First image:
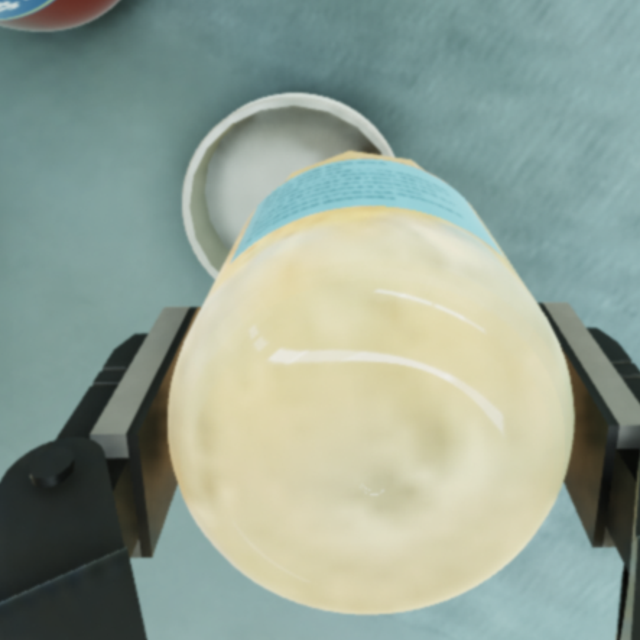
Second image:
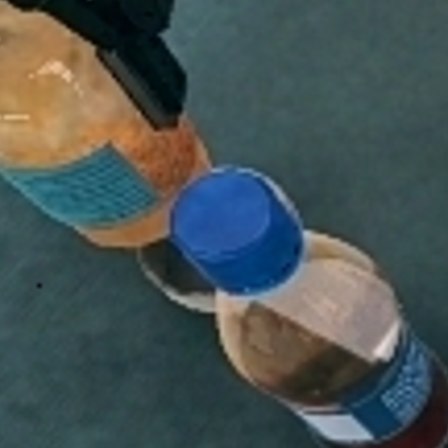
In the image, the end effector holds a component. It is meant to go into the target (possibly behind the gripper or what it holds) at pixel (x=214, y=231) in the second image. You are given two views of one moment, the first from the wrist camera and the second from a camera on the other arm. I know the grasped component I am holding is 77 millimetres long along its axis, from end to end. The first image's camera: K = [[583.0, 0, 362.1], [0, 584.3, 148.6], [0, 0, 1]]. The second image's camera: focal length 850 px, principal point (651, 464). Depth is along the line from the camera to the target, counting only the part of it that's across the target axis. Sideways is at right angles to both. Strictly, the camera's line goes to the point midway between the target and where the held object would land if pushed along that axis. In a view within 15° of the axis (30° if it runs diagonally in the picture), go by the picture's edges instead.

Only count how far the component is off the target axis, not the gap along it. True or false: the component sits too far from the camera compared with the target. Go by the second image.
True

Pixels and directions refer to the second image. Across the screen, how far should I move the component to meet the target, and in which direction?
10.6 mm to the right

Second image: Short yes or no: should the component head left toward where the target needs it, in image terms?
No

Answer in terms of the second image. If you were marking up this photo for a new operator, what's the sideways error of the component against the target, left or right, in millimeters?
Left, 10.6 mm
